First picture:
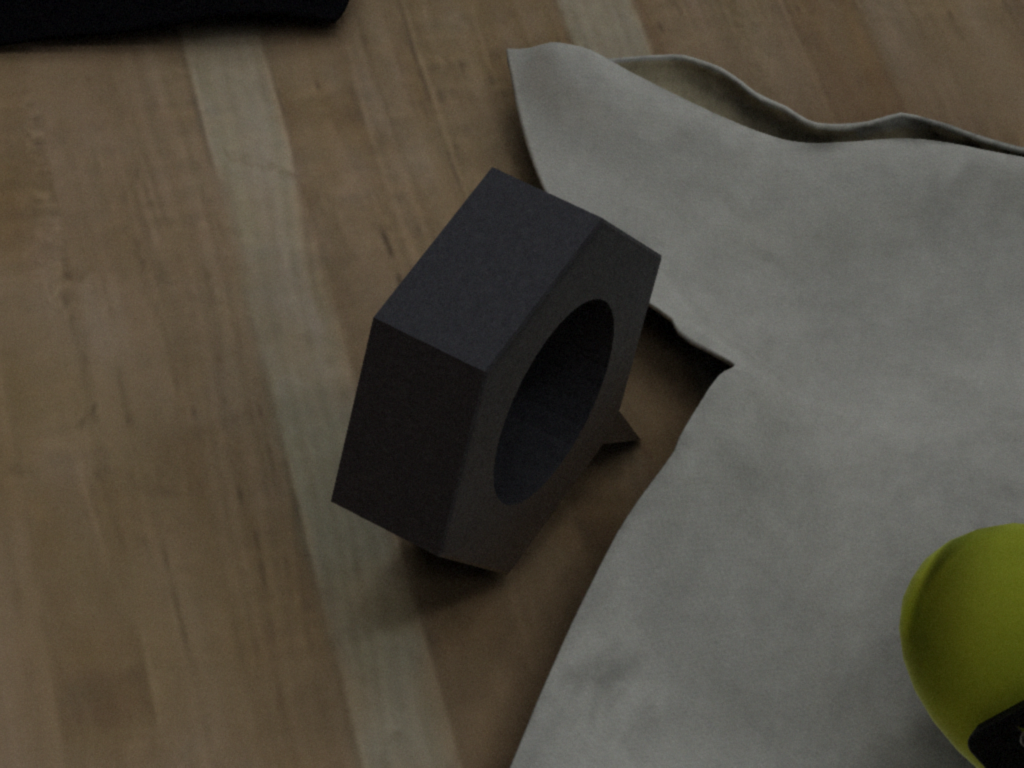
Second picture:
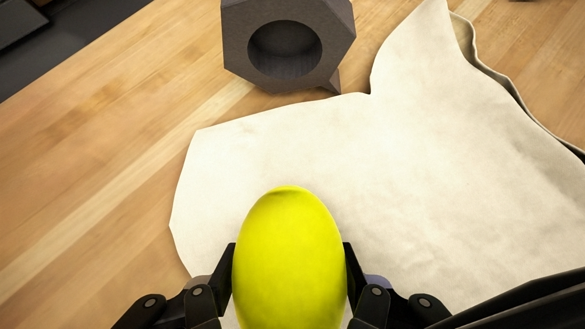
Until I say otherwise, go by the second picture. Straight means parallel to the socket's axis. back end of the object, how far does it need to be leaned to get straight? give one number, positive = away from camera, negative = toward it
-5.7°
